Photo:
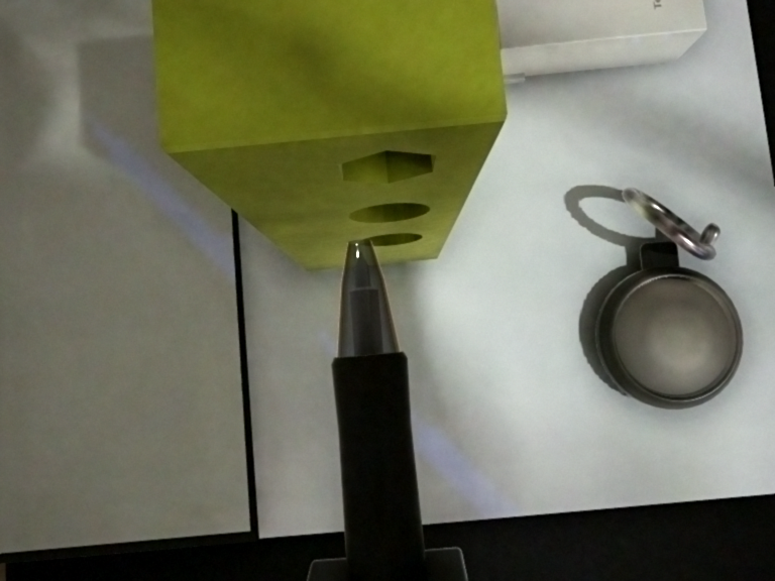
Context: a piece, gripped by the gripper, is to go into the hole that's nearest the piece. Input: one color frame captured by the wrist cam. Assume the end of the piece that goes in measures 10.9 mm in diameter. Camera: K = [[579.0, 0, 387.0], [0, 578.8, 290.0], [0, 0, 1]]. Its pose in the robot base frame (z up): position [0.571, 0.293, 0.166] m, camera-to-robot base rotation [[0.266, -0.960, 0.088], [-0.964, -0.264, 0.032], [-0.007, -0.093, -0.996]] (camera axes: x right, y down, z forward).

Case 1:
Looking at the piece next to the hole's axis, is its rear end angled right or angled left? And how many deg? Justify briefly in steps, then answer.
Leading end at [359, 241]
30 mm back along its center line: [376, 444]
If it were straight, that would be at [377, 444]
The difference has a component of 1.4 px left
At about 6.87 px/mm, that's 1.4 / 6.87 = 0.2 mm
Its rear end leans asin(0.2 / 30) = 0° that way
=> 0°
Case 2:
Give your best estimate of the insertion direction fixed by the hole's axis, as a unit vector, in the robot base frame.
[0.93, 0.35, 0.00]
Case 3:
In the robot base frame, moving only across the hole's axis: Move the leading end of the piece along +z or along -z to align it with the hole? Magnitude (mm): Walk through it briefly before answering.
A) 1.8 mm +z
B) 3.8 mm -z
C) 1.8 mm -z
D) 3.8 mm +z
Move right ≈ 5.0 mm, along [0.35, -0.93, -0.01]
Move farther from the camera ≈ 3.8 mm, along [0.00, 0.01, -1.00]
z: 5.0 × -0.01 + 3.8 × -1.0 = -3.8 mm
=> B
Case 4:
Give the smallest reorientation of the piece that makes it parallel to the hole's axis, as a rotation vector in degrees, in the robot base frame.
[0, 0, 0]
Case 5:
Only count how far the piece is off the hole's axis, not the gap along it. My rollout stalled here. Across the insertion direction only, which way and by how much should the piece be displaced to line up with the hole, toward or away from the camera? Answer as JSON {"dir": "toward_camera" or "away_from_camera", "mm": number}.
{"dir": "away_from_camera", "mm": 3.8}
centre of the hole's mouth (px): [389, 213]
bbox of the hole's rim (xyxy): [348, 202, 430, 222]
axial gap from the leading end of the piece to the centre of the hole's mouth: 4.8 mm
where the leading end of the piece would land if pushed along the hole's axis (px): [356, 210]
